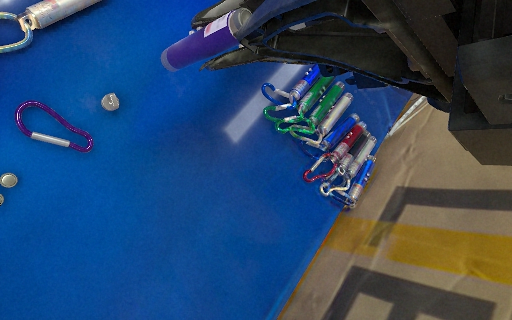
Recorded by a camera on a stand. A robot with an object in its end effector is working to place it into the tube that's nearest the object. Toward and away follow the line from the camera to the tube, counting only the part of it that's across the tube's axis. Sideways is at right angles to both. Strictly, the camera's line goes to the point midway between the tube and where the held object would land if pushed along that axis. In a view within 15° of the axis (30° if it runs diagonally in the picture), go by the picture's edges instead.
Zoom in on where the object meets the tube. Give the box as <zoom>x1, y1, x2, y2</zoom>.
<zoom>170, 0, 270, 100</zoom>
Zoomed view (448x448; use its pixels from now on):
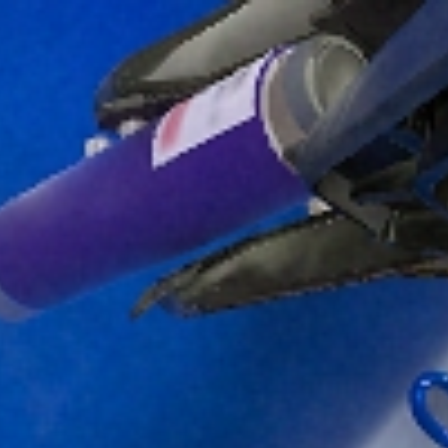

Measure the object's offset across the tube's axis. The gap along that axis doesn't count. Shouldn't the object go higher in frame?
No

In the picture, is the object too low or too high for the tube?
It's too high in the picture.

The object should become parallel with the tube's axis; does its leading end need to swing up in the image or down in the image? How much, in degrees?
5° down
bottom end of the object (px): (318, 94)
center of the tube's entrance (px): (315, 117)
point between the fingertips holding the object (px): (364, 121)
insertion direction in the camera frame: [-0.63, 0.02, 0.78]
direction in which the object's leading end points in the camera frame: [-0.71, -0.02, 0.71]
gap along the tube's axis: 2 mm
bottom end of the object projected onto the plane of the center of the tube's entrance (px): (302, 103)
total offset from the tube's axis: 2 mm
